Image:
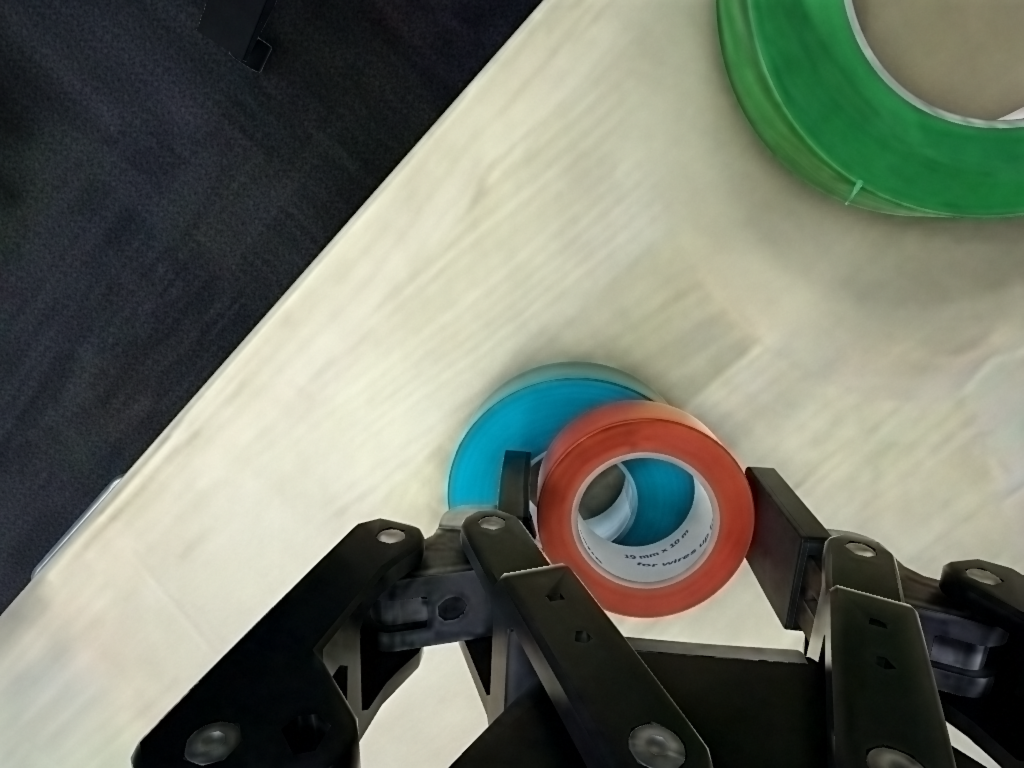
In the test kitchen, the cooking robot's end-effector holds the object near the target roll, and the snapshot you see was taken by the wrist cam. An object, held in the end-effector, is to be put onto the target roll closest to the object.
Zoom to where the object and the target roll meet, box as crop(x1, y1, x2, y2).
crop(260, 140, 870, 750)
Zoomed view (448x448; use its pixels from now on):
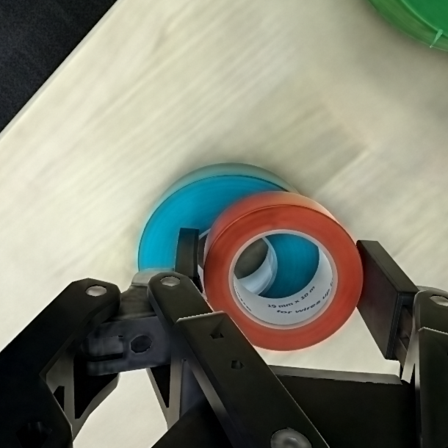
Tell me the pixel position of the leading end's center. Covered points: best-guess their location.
[274, 257]
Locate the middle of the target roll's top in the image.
[231, 266]
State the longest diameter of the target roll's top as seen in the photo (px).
191 px
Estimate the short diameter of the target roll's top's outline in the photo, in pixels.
172 px
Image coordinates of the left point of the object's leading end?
[204, 267]
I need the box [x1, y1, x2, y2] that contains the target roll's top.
[137, 175, 327, 348]
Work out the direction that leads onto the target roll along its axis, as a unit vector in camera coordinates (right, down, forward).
[0.07, -0.27, 0.96]
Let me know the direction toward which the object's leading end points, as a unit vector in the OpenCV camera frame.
[0.06, -0.21, 0.98]
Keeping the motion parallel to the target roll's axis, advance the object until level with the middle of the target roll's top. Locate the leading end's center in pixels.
[273, 255]
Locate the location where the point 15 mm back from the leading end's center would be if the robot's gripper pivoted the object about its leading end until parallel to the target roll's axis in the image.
[279, 276]
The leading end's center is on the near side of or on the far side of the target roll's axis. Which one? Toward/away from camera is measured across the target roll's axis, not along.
near side
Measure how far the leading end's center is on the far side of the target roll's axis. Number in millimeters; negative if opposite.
-2.1
